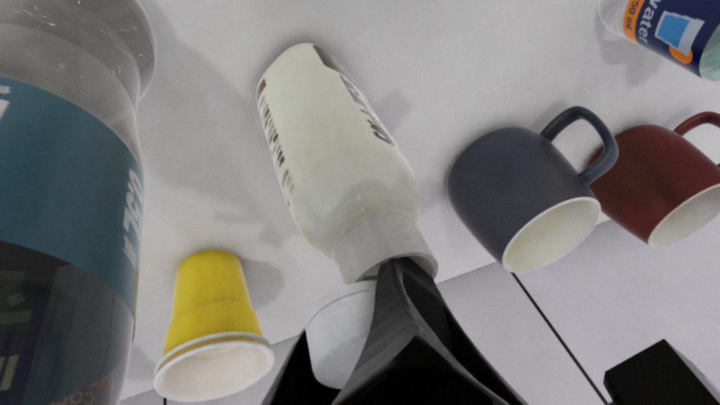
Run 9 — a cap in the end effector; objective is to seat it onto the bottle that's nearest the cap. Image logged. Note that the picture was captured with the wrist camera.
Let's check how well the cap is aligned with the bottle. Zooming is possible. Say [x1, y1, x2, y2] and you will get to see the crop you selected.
[170, 105, 470, 405]
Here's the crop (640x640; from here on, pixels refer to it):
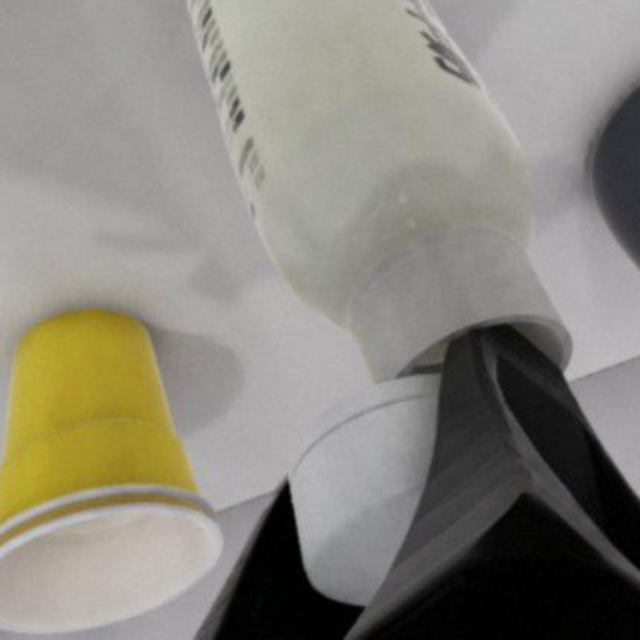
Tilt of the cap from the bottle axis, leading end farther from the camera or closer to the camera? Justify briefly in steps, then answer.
If it were straight, the cap would be seen about 63° from end-on
It's seen about 58° from end-on
Its tail end leans 63 - 58 = 5° closer to the camera, so its leading end points farther from the camera
Answer: Farther
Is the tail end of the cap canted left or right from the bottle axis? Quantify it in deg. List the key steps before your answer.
Leading end at x=404, y=449
10 mm back along its center line: x=419, y=503
If it were straight, that would be at x=424, y=504
The difference has a component of 4.6 px left
At about 6.38 px/mm, that's 4.6 / 6.38 = 0.7 mm
Its tail end leans asin(0.7 / 10) = 4° that way, so its leading end points right
Answer: 4° left
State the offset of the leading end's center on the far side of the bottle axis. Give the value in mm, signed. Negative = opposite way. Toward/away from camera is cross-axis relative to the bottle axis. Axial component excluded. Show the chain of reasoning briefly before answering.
Leading end at x=404, y=449, bottle at x=479, y=381
Gap along the axis ≈ 2.9 mm
Pushed straight on, it lands at x=399, y=434
Its miss has a component of 17.3 px farther from the camera
Scale that way ≈ 2.97 px/mm
Offset = 17.3 / 2.97 = 5.8 mm
Answer: 5.8
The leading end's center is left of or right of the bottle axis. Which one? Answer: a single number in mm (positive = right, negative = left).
-15.6
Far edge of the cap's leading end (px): x=430, y=502
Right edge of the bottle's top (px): x=573, y=342
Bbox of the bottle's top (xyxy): [382, 314, 573, 440]
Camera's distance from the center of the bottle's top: 14.1 cm
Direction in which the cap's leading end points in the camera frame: [-0.23, -0.64, 0.73]
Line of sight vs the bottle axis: 61°
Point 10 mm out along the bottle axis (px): x=503, y=433
